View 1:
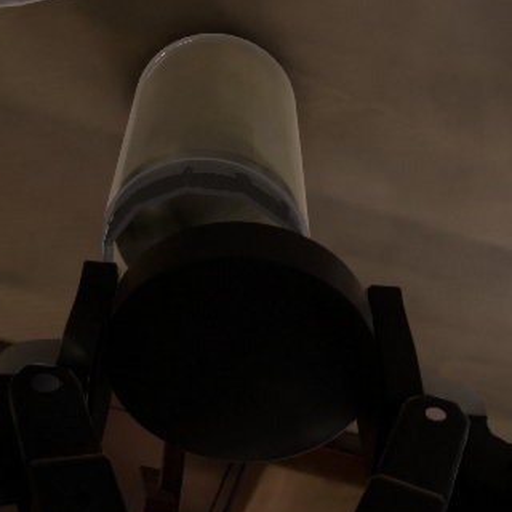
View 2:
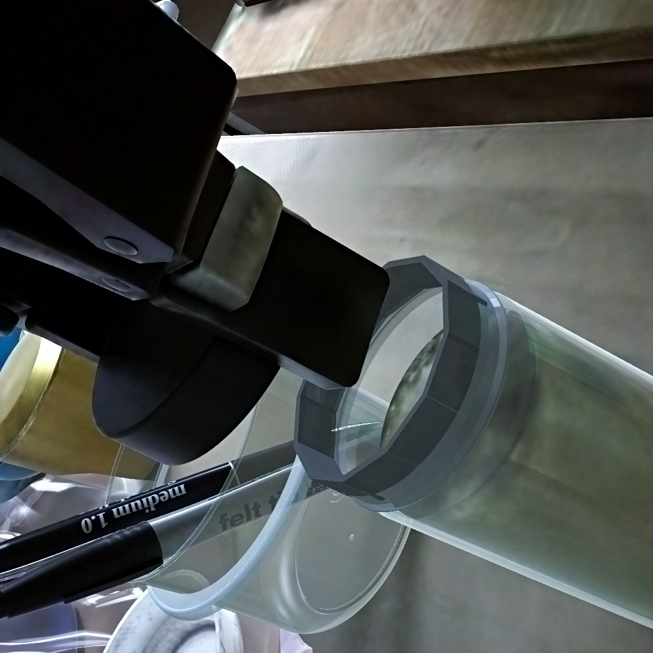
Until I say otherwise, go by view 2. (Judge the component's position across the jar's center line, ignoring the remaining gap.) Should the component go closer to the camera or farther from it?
Closer

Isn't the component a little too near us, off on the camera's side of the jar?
No

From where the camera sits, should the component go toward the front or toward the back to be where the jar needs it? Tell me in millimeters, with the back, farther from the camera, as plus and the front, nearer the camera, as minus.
-7 mm

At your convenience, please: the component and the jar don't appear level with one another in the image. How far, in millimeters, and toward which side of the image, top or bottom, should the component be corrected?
Toward the top, 7 mm

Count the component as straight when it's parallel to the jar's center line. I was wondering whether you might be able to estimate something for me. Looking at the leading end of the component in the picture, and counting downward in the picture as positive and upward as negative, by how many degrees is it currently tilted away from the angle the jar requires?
+2°
